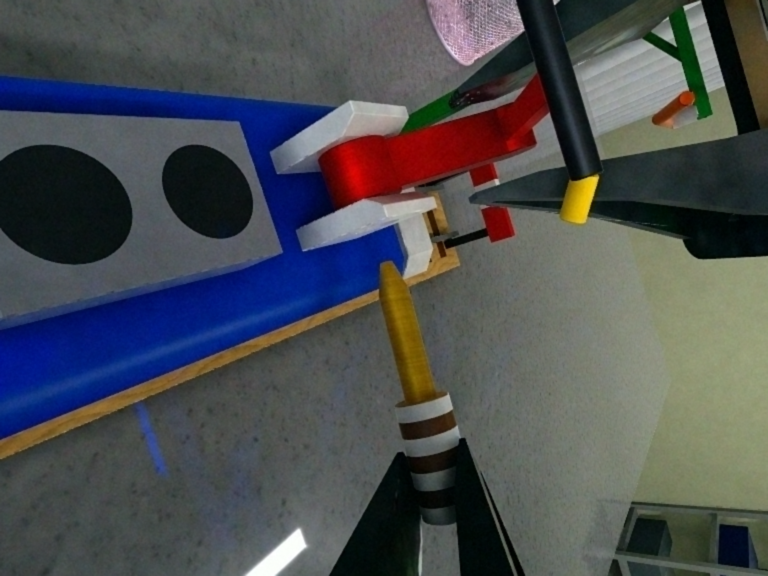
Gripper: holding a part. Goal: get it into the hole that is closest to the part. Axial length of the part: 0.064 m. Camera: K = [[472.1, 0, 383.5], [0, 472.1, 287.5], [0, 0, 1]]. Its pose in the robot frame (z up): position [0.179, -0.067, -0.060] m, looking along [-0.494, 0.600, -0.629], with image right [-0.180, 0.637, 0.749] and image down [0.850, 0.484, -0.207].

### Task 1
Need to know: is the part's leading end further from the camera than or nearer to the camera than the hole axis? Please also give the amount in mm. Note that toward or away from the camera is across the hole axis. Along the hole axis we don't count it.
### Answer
Hard to tell from this view: somewhere between 1 mm nearer and 16 mm further. A closer look or another angle would help.

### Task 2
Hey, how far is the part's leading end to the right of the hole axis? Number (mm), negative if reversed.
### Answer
-1

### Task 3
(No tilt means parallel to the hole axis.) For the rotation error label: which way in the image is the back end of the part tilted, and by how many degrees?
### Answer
Left, 2°

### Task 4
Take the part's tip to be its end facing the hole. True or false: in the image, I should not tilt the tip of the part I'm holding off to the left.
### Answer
False

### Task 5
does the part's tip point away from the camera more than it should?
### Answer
yes

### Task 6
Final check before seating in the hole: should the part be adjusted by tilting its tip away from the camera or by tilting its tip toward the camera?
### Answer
It should be adjusted by tilting its tip 11° toward the camera.

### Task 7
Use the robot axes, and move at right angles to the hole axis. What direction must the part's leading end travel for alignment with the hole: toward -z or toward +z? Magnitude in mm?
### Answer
+z, 2 mm

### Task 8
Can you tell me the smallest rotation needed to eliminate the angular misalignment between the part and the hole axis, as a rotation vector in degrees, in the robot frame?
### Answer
[-3, 3, 10]

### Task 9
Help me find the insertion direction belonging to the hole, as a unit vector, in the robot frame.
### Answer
[-0.73, -0.69, 0.02]
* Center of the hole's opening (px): (377, 225)
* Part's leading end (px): (386, 262)
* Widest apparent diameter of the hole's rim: 40 px
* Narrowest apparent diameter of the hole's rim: 2 px
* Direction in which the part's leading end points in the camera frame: [-0.25, -0.96, 0.12]
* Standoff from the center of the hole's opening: 9 mm
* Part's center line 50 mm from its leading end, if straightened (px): (440, 443)
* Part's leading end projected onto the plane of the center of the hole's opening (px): (375, 227)
